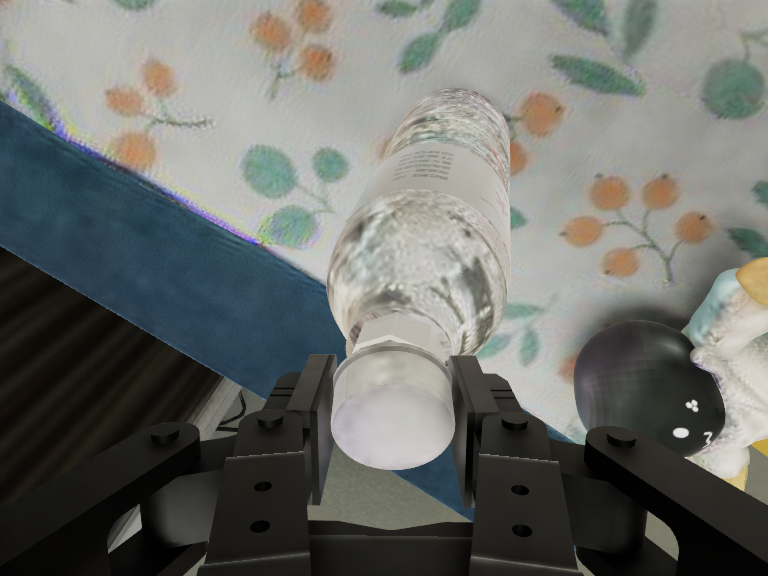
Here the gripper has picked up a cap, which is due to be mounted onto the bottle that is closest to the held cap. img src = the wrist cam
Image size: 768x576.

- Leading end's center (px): (392, 389)
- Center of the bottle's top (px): (392, 375)
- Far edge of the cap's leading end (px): (381, 431)
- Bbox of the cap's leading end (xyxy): [331, 341, 453, 432]
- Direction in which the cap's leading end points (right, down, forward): [0.02, -0.55, 0.84]
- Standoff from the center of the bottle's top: 3.5 mm
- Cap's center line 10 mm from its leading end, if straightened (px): (385, 416)
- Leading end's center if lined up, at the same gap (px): (390, 384)
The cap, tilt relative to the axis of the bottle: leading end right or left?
Left
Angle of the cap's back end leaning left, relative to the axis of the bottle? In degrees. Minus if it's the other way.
-10
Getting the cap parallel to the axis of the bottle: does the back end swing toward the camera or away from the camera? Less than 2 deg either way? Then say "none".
none
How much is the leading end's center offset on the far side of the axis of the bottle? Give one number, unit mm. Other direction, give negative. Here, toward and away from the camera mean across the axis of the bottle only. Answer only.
1.6
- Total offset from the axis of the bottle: 1.8 mm
